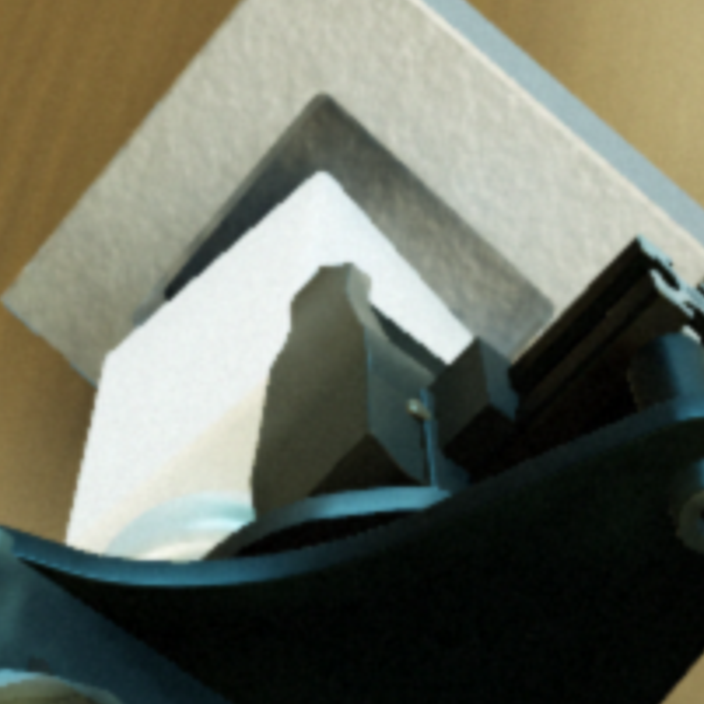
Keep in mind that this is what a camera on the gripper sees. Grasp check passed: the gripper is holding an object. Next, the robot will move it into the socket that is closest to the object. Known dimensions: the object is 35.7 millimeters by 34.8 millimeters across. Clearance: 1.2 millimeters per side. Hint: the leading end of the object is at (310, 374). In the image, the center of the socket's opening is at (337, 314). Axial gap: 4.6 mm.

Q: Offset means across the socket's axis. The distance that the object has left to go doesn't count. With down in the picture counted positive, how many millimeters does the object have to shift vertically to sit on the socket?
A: -6.2 mm
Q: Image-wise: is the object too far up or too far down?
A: Too far down
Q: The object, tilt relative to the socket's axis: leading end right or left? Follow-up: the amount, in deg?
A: Left, 9°
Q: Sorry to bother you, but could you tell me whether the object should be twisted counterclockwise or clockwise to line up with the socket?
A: Counterclockwise
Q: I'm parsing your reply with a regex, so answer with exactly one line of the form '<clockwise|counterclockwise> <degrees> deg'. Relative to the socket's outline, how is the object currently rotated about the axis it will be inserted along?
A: clockwise 8 deg
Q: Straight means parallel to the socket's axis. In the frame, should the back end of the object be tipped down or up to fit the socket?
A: up
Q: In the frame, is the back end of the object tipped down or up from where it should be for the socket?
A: down
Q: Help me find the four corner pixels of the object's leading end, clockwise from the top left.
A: (96, 363), (322, 165), (527, 385), (298, 570)
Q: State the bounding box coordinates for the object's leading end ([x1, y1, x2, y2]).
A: [96, 165, 527, 570]
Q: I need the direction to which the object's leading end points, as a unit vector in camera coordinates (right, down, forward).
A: [0.08, -0.30, 0.95]
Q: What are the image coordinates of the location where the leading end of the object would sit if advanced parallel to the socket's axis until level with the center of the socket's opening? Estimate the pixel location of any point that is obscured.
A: (318, 364)
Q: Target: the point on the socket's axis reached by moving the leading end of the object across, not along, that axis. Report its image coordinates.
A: (329, 323)
